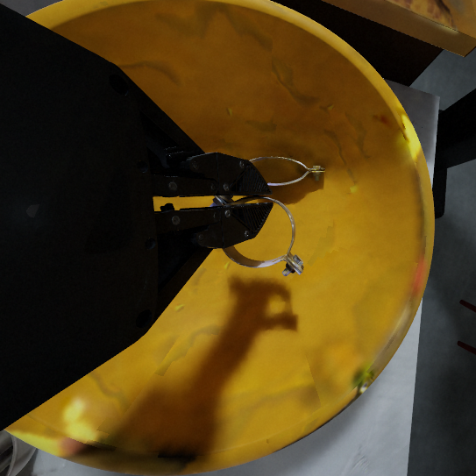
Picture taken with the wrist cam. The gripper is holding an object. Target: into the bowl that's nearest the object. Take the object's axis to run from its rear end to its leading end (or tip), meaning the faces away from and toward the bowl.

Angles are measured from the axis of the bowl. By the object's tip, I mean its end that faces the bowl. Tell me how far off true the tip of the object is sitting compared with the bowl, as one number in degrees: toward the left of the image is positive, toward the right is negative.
-8.1°
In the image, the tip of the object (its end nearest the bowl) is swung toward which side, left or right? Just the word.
right
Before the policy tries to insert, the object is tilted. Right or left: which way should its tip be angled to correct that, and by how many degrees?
Left, 8.1 degrees
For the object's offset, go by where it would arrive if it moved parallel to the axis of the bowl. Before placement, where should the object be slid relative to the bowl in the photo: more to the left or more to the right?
It should be slid more to the left.
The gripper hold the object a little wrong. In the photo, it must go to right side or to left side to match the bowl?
Left side
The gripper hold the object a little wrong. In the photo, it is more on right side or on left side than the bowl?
Right side
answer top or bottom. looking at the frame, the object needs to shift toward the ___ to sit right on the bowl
top
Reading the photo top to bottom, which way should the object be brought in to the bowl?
Toward the top
